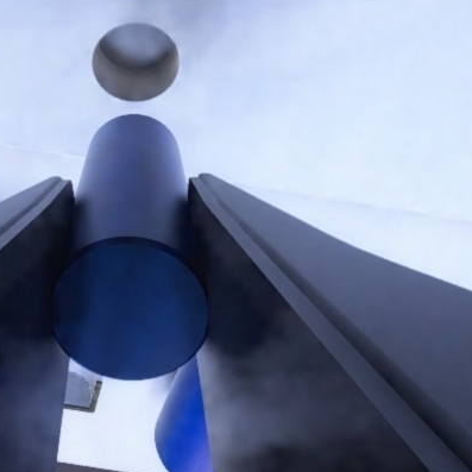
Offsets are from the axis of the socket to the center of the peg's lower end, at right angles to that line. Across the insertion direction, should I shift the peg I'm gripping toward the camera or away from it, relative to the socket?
I should shift it toward the camera.
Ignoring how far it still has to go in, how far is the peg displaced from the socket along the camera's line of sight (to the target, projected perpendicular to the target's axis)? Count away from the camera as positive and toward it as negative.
+5.5 mm
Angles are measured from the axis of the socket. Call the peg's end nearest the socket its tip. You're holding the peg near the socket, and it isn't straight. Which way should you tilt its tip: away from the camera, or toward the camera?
toward
